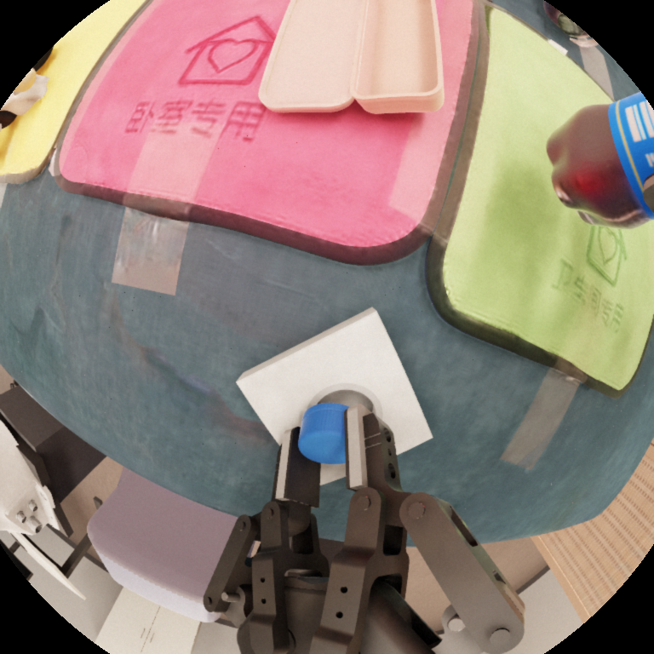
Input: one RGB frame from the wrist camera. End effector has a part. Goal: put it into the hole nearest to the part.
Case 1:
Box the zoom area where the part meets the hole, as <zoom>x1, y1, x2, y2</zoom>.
<zoom>240, 340, 390, 490</zoom>
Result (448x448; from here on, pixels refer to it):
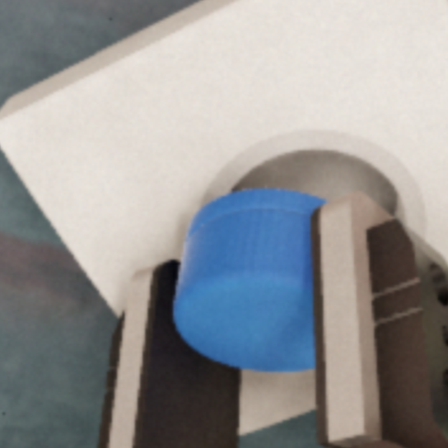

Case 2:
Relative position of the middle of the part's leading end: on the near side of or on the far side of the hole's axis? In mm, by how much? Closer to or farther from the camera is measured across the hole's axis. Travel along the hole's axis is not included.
Near side, 2.8 mm

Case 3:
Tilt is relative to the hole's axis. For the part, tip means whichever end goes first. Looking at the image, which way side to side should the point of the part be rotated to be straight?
Left

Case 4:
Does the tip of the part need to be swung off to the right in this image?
No.

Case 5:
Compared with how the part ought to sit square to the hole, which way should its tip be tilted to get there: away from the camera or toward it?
Away from the camera

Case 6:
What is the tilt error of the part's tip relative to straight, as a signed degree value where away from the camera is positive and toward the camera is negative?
-20.6°

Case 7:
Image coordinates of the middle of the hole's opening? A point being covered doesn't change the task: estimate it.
(312, 233)

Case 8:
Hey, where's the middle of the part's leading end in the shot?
(277, 244)

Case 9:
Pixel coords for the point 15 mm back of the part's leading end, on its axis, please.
(268, 320)

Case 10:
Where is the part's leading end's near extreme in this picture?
(266, 185)

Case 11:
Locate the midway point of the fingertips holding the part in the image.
(273, 292)

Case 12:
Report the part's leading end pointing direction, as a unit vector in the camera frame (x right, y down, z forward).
[0.11, -0.54, 0.83]

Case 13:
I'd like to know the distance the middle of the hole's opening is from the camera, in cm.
14.3 cm

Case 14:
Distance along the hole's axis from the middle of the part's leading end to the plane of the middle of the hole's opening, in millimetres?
7.4 mm

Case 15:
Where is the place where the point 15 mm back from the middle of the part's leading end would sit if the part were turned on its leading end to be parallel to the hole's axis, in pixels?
(279, 296)

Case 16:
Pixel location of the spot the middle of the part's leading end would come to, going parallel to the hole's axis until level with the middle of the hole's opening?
(276, 222)

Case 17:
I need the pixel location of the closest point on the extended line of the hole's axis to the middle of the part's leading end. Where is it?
(315, 255)
